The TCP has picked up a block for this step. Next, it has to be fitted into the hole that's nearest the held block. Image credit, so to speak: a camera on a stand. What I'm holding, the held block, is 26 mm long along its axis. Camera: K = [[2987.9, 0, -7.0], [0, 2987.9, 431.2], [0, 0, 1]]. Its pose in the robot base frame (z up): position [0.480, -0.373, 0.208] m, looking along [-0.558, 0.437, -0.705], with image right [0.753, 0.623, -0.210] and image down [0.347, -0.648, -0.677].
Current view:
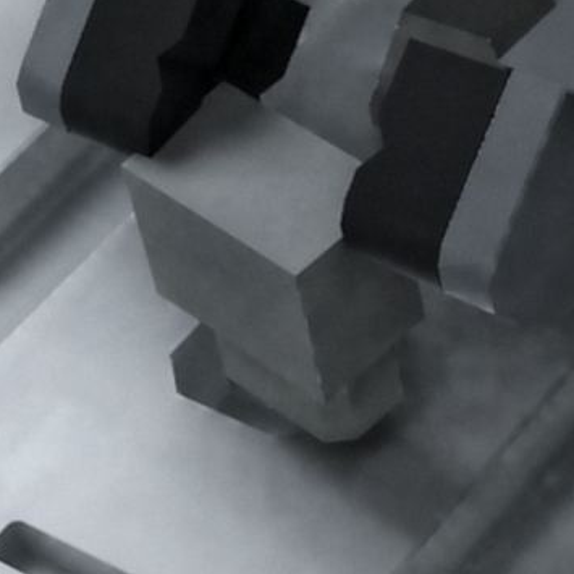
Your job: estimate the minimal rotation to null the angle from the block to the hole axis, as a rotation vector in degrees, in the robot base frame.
[-3, -1, 0]

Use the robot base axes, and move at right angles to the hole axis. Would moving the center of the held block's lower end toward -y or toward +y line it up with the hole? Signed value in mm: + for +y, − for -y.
1.4

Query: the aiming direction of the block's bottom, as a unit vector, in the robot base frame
[-0.02, 0.06, -1.00]

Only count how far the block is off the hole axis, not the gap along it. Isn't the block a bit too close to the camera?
Yes

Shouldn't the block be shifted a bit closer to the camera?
No

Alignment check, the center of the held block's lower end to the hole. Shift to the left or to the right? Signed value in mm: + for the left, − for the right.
4.1

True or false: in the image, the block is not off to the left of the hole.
True

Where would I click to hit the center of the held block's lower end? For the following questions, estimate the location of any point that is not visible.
(306, 381)

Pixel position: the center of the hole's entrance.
(259, 378)

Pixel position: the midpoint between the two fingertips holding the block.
(273, 232)

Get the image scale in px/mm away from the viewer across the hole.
7.8

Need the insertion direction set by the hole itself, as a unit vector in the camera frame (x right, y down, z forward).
[0.21, 0.68, 0.70]

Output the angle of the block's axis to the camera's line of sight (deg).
41

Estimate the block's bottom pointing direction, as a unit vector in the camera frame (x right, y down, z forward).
[0.23, 0.63, 0.74]

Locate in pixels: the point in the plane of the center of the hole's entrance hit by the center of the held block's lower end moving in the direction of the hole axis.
(313, 414)

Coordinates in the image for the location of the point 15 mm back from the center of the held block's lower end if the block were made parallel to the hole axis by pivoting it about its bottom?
(282, 260)

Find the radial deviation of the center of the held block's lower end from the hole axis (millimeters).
7.2
